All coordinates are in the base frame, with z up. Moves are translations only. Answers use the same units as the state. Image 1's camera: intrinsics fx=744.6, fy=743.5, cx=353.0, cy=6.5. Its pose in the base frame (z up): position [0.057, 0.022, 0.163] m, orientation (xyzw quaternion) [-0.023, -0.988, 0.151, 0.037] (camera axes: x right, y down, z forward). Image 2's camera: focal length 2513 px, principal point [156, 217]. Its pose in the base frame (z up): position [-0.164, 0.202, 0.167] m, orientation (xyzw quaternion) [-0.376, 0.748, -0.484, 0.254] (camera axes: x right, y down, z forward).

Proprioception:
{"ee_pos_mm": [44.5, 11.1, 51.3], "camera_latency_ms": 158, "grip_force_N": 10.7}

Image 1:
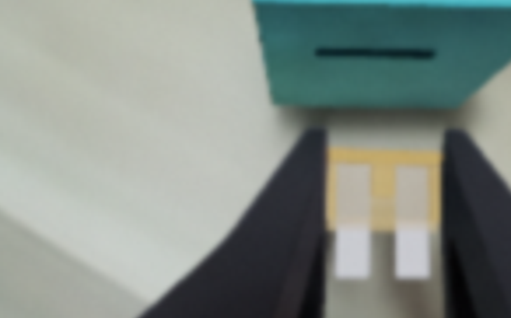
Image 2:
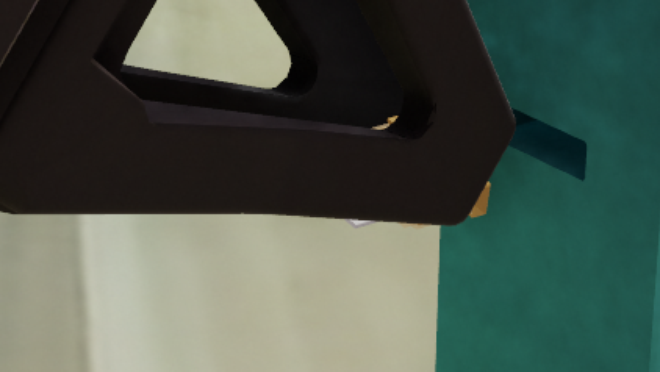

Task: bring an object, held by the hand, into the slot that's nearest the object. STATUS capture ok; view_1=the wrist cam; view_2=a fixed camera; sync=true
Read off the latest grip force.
10.7 N
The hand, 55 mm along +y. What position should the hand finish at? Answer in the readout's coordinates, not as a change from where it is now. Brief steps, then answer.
Now at [44.5, 11.1, 51.3]
Move by [0.0, 55.0, 0.0]
x: 44.5 + 0.0 = 44.5
y: 11.1 + 55.0 = 66.1
z: 51.3 + 0.0 = 51.3
Final answer: [44.5, 66.1, 51.3]
